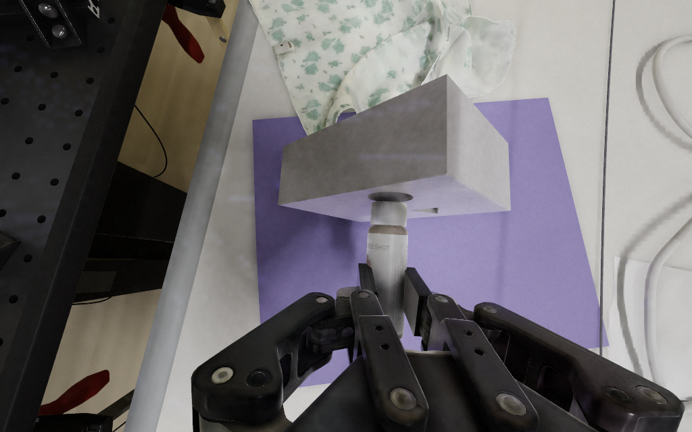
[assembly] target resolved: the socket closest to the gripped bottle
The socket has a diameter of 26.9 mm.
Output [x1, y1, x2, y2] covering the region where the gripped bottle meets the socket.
[280, 130, 490, 340]
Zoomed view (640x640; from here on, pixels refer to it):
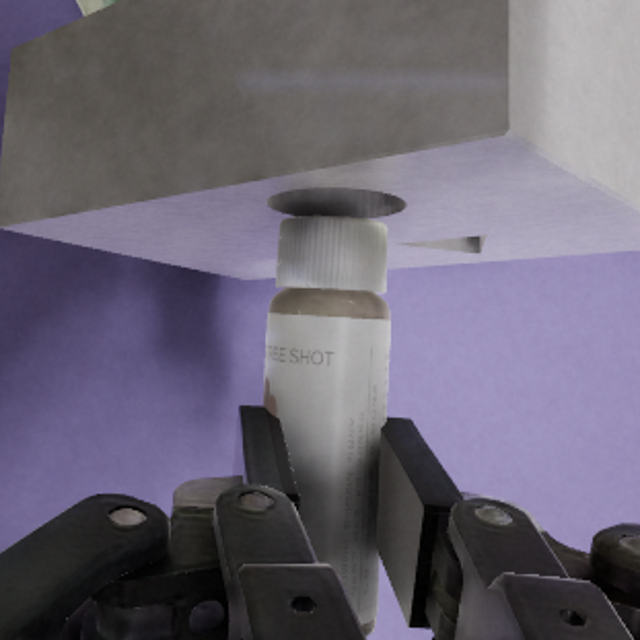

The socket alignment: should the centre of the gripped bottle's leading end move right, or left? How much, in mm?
0.3 mm right

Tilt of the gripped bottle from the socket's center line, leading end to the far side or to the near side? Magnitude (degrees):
6 degrees to the near side

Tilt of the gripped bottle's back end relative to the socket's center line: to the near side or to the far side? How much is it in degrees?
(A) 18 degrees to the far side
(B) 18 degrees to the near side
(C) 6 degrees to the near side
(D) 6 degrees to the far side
D

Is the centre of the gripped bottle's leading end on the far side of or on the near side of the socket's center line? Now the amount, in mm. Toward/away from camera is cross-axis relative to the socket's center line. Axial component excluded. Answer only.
2.7 mm to the far side

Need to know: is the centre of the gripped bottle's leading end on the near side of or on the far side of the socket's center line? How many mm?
2.7 mm to the far side

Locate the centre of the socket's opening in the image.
[335, 205]

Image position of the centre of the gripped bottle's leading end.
[333, 221]

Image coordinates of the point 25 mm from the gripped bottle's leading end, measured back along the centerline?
[327, 348]

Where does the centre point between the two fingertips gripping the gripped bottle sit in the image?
[319, 458]

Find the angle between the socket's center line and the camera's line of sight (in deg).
77

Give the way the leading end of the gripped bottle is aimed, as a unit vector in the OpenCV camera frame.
[0.06, -1.00, 0.05]

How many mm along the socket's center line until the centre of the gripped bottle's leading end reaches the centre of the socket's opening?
2.7 mm

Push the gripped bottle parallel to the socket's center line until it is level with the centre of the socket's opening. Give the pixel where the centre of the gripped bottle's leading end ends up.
[333, 208]

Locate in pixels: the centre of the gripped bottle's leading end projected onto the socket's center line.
[335, 218]

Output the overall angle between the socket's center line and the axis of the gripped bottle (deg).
6
